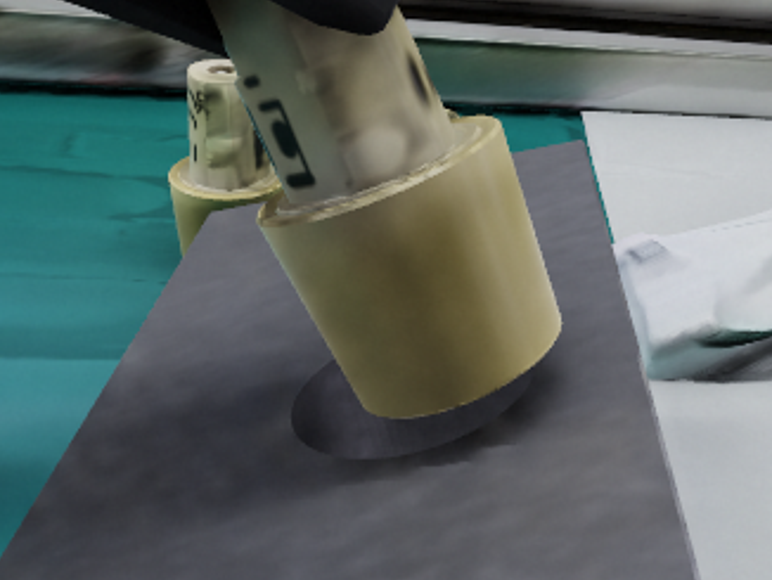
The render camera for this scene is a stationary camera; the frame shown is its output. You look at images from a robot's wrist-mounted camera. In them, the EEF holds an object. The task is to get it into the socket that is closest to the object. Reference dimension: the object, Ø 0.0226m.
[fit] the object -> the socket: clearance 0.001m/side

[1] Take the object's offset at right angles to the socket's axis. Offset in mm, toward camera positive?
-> 5.8 mm
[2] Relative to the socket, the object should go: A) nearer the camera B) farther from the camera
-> B
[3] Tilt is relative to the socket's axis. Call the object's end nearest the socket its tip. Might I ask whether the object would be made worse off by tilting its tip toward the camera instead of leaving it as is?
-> Yes
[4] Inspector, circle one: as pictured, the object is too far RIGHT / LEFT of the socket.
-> Right
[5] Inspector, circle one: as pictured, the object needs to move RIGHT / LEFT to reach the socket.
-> Left
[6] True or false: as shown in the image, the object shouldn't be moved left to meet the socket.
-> False
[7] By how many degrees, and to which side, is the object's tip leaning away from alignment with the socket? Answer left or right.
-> 8 degrees, right
